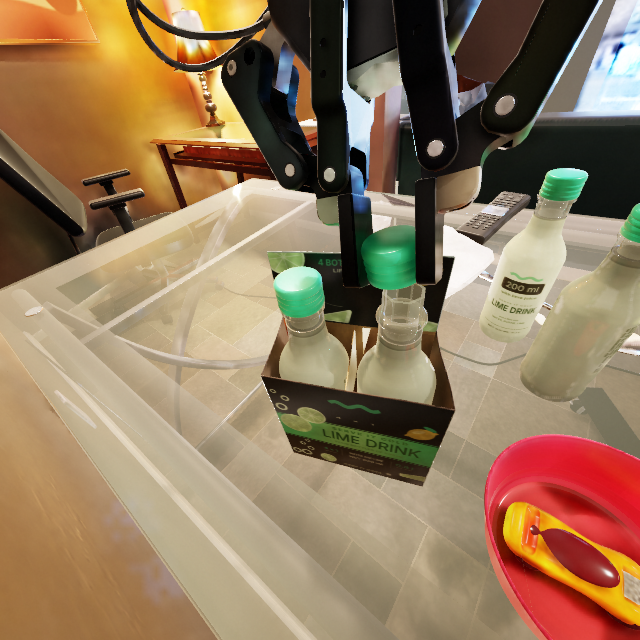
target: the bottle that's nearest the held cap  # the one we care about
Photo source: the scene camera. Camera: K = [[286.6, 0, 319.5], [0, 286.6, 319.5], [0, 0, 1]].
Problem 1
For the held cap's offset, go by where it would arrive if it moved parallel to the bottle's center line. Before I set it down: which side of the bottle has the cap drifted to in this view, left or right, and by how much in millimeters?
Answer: Left, 4 millimeters
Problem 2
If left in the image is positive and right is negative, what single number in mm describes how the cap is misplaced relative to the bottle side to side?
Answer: +4 mm
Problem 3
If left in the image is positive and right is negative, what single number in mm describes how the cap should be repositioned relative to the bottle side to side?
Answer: -4 mm
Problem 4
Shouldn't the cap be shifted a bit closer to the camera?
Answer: No
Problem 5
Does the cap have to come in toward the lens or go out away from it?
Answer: out
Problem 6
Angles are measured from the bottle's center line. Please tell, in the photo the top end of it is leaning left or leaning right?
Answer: left
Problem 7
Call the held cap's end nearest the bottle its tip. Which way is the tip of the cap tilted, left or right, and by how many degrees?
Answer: Right, 12.2 degrees
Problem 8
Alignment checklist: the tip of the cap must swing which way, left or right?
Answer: left
